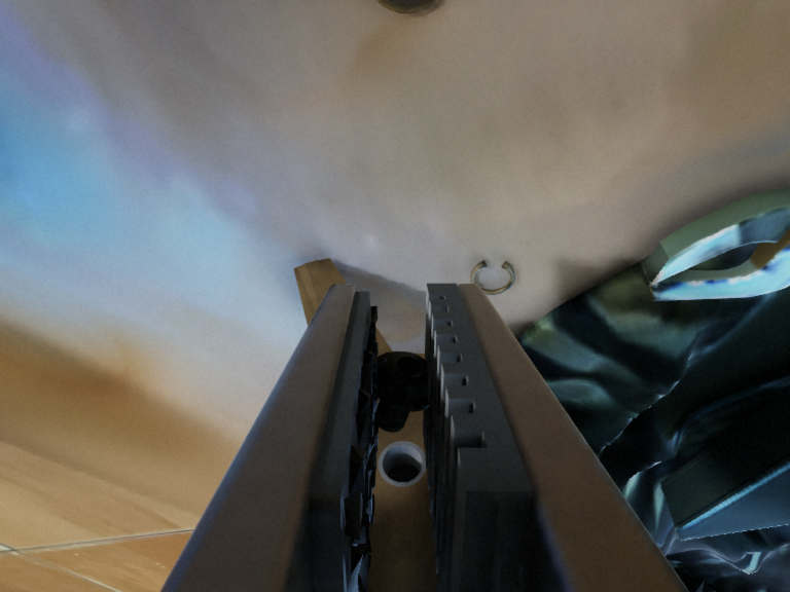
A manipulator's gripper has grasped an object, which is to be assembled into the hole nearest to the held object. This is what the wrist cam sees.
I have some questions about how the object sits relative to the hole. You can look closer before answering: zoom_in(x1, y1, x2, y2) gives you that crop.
zoom_in(260, 340, 460, 540)
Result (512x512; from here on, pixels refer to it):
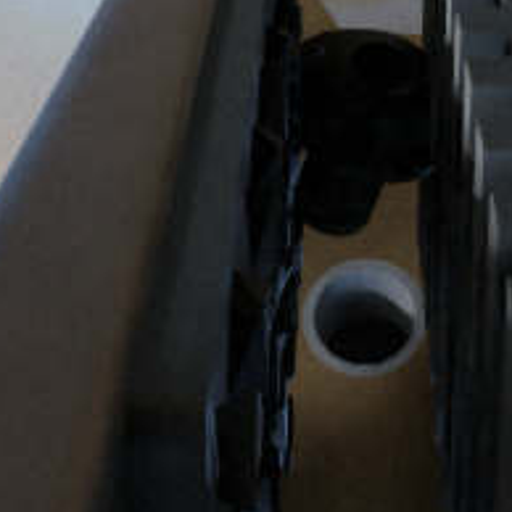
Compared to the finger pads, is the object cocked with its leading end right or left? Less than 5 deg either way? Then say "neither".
Left
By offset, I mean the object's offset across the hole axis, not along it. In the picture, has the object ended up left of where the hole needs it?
Yes
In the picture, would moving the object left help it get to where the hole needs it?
No
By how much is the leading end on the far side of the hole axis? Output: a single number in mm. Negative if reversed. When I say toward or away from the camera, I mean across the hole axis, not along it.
-2
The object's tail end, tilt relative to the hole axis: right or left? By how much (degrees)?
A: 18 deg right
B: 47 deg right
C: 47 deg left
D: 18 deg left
A
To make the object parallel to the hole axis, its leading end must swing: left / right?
Right
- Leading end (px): (330, 207)
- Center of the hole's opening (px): (364, 315)
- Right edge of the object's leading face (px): (369, 210)
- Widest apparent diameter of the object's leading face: 81 px
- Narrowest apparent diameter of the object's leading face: 63 px
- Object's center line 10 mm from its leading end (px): (377, 86)
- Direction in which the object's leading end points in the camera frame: [-0.25, 0.78, 0.58]
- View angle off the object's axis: 41 deg
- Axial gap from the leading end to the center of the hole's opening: 16 mm
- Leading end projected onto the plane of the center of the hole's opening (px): (347, 341)
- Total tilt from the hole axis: 19 deg
